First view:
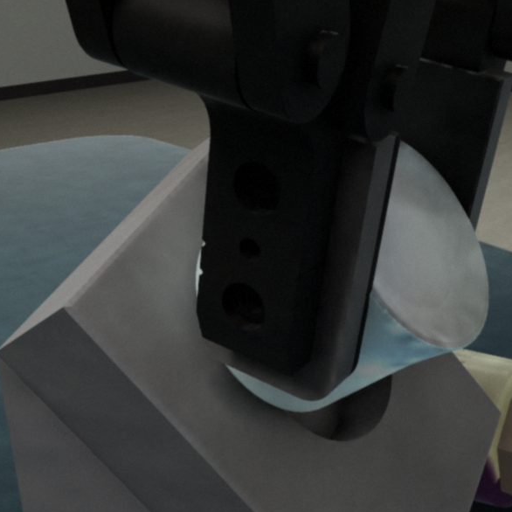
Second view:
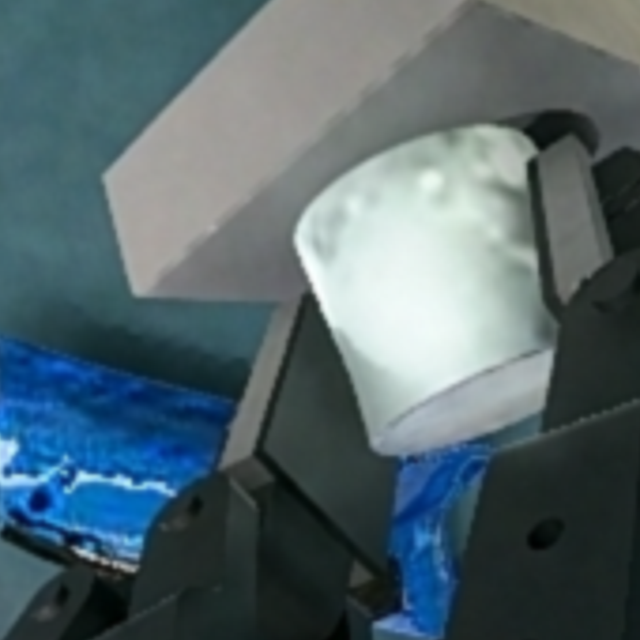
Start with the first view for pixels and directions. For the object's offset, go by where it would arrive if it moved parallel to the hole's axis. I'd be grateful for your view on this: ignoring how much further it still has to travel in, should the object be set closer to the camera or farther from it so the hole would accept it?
farther

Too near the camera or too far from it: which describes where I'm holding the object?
Too near the camera.

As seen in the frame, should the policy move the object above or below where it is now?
Below

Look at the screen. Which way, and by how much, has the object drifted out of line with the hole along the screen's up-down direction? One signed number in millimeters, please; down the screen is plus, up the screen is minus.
-7.3 mm
